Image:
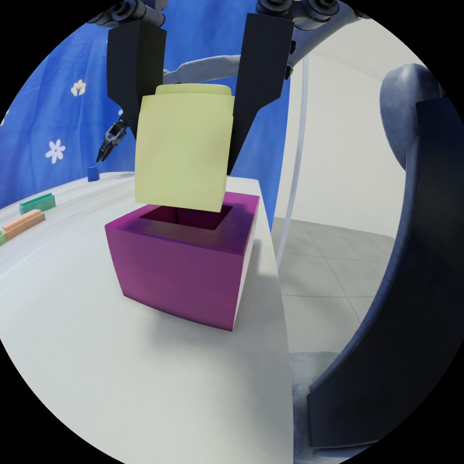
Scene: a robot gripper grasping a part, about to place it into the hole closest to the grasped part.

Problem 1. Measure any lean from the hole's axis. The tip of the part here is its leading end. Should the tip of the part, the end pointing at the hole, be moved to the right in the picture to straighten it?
Yes

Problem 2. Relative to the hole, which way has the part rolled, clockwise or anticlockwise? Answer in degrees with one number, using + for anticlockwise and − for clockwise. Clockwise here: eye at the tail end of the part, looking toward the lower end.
11

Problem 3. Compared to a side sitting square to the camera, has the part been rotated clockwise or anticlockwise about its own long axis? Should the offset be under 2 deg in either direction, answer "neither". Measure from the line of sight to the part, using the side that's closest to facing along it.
clockwise
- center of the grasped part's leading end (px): (186, 196)
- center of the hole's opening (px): (190, 210)
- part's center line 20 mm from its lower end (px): (190, 148)
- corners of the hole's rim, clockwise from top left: (138, 217), (175, 199), (233, 206), (214, 230)
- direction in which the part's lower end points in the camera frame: [-0.14, 0.90, 0.42]
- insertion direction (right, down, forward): [-0.09, 0.91, 0.41]
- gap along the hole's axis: 7 mm
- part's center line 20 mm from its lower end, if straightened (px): (188, 148)
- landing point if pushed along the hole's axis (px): (186, 211)
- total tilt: 3 deg
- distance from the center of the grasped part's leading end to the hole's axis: 2 mm
